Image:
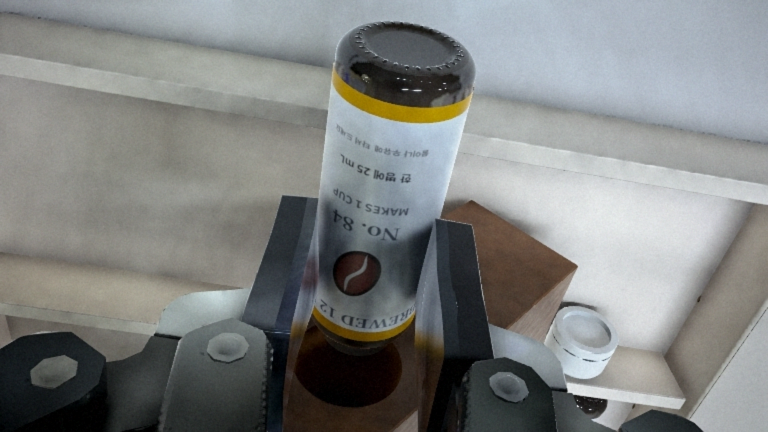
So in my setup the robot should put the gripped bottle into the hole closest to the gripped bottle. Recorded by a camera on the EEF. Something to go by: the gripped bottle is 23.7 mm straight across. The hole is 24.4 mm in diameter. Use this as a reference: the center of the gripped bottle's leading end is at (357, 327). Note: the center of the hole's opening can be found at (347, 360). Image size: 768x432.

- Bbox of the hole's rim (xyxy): [291, 319, 401, 407]
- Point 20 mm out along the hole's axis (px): (362, 295)
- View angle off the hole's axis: 41.1 deg
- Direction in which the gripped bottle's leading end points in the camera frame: [-0.15, 0.77, 0.62]
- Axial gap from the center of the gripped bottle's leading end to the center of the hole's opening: 0.0024 m
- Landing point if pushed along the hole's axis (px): (355, 335)
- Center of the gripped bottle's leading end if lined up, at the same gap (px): (349, 353)
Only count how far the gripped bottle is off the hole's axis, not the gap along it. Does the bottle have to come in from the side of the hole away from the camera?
Yes
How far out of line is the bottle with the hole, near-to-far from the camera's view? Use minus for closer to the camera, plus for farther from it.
+7.9 mm
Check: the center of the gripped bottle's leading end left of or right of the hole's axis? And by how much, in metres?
Right, 0.0004 m
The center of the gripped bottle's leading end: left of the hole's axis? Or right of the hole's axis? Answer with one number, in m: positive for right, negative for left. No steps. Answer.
0.0004
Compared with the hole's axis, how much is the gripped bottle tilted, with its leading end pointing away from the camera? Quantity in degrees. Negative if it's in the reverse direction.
2.3
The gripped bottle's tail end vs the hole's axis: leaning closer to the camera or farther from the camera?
Closer
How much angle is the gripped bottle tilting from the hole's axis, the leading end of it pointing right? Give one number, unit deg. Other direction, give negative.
1.5
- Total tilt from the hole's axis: 2.7 deg
